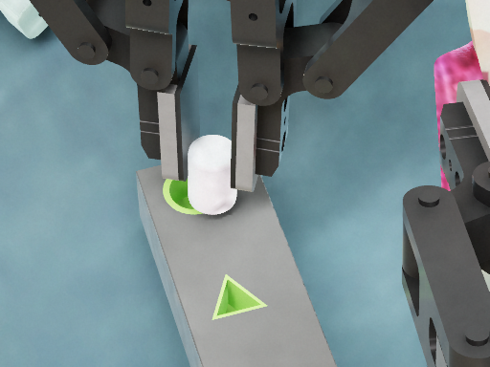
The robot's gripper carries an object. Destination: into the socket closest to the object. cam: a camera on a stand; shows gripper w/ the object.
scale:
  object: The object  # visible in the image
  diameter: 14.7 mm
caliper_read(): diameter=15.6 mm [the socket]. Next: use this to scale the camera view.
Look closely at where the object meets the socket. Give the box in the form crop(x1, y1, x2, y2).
crop(130, 110, 280, 260)
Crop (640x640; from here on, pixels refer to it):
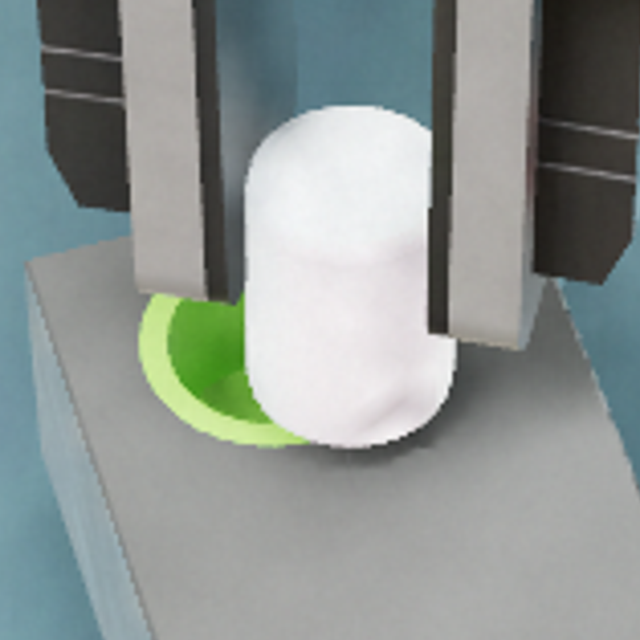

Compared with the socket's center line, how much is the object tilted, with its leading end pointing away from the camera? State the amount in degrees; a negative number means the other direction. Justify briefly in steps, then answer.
Leading end at (350, 378)
20 mm back along its center line: (351, 184)
If it were straight, that would be at (343, 200)
The difference has a component of 15.5 px farther from the camera
At about 11.05 px/mm, that's 15.5 / 11.05 = 1.4 mm
Its back end leans asin(1.4 / 20) = 4° that way, so its leading end points closer to the camera
=> -4

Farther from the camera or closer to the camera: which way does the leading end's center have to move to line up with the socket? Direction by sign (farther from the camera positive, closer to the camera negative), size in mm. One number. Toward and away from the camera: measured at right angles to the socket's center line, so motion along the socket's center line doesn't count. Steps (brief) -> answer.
Leading end at (350, 378), socket at (275, 338)
Gap along the axis ≈ 2.0 mm
Pushed straight in, it lands at (350, 395)
Its miss has a component of 60.0 px closer to the camera
Scale that way ≈ 10.87 px/mm
Offset = 60.0 / 10.87 = 5.5 mm
=> 5.5

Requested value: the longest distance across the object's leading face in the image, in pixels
206

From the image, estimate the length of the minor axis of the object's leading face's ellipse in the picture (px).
151

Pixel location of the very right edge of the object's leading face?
(453, 375)

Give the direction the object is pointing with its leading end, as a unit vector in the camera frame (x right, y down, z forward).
[-0.02, 0.68, 0.73]

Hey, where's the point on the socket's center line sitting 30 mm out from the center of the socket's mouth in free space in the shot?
(261, 68)
